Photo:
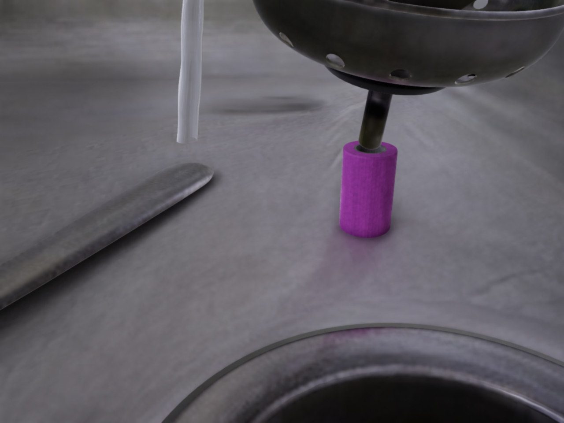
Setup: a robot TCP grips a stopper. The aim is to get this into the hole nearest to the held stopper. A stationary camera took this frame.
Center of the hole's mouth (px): (370, 148)
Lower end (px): (369, 145)
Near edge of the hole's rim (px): (369, 153)
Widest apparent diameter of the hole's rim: 28 px
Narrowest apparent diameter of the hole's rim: 9 px
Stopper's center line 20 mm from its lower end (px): (382, 82)
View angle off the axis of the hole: 72°
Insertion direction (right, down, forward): [0.00, 0.90, 0.43]
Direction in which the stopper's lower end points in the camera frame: [-0.09, 0.78, 0.62]
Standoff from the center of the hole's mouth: 4.1 mm
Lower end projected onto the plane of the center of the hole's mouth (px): (368, 158)
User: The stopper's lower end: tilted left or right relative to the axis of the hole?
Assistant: Left
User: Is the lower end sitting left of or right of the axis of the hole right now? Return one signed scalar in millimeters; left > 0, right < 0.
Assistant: 0.4
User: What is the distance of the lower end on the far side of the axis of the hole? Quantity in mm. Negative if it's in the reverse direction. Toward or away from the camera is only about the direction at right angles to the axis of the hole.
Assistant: -9.4
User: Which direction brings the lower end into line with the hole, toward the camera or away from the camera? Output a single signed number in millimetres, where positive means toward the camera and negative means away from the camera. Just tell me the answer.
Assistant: -9.4
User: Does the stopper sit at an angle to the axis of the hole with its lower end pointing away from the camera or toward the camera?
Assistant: Away
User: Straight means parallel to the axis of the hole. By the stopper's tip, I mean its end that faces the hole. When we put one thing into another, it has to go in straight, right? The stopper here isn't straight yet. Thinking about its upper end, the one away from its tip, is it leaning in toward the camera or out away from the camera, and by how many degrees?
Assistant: In toward the camera, 12 degrees.
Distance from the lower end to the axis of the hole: 9.4 mm
